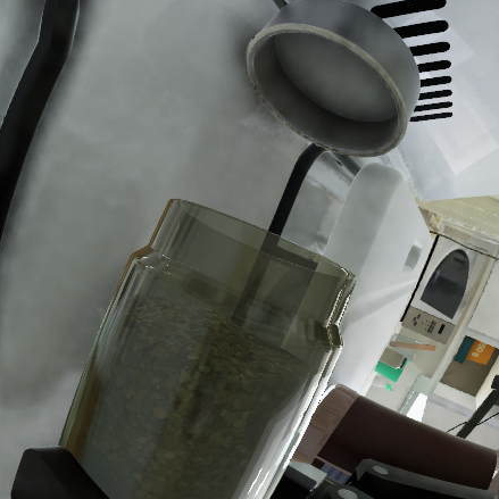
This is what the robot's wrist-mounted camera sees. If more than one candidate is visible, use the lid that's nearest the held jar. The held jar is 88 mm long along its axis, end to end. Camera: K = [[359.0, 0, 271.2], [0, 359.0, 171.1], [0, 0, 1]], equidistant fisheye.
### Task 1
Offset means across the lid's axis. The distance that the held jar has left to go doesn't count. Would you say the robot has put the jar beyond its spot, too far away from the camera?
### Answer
No
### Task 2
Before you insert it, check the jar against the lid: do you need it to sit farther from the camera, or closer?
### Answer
Farther
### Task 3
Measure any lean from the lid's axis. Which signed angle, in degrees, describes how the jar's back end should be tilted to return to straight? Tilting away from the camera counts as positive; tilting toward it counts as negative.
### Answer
-4°
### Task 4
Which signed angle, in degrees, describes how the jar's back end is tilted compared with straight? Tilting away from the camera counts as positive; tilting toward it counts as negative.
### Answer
+4°
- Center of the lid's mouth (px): (320, 99)
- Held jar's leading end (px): (262, 242)
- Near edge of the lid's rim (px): (347, 50)
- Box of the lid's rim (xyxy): [251, 32, 397, 152]
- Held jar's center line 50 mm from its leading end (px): (170, 452)
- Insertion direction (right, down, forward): [0.51, -0.79, 0.34]
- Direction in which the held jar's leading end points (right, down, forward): [0.38, -0.88, 0.29]
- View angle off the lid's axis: 56 degrees
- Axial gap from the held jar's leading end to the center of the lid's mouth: 38.9 mm
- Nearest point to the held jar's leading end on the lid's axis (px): (236, 230)
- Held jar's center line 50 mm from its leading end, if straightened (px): (133, 441)
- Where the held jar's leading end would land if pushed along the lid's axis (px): (346, 102)
